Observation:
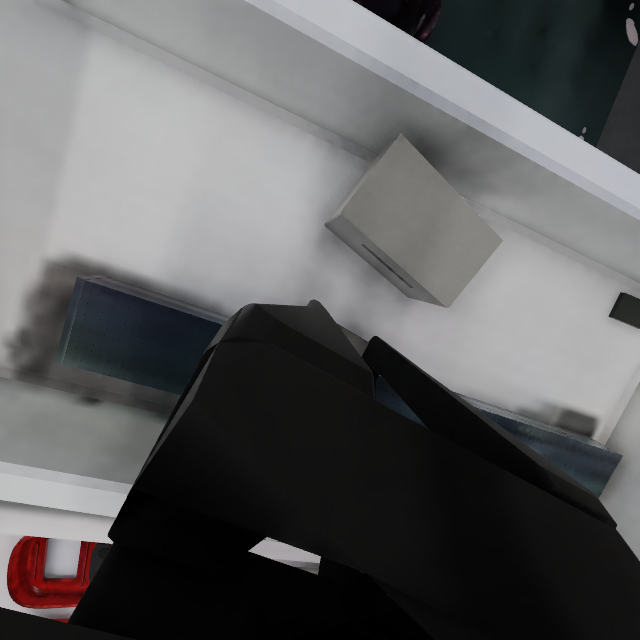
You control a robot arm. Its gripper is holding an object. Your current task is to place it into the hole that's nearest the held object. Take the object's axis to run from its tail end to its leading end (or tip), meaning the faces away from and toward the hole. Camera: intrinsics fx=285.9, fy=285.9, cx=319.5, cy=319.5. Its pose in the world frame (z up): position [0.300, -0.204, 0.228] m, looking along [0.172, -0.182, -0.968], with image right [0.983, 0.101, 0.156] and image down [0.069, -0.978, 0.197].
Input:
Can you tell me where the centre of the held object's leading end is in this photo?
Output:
(340, 325)
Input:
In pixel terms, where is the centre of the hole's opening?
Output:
(387, 266)
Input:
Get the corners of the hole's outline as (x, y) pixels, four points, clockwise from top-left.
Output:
(360, 244), (363, 244), (414, 288), (410, 287)
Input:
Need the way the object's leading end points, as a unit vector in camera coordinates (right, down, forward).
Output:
[0.50, -0.86, 0.07]
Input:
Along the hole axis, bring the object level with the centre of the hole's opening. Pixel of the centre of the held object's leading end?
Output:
(388, 265)
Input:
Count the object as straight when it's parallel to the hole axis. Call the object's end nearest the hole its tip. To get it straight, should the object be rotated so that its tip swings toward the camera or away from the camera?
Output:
Toward the camera
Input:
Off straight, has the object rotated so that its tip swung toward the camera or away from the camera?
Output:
Away from the camera
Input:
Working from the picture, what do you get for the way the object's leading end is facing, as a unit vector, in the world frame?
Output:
[0.45, 0.88, -0.16]
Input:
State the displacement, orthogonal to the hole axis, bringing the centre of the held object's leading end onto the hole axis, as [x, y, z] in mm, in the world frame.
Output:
[0.9, -0.6, -2.3]
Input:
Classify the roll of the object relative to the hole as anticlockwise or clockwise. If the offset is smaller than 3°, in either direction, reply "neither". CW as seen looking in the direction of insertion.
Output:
anticlockwise
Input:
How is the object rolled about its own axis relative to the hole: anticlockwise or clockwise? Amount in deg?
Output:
12° anticlockwise
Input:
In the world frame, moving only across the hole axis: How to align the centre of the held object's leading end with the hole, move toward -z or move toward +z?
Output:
-z
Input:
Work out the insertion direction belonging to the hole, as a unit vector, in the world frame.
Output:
[0.54, 0.84, 0.00]
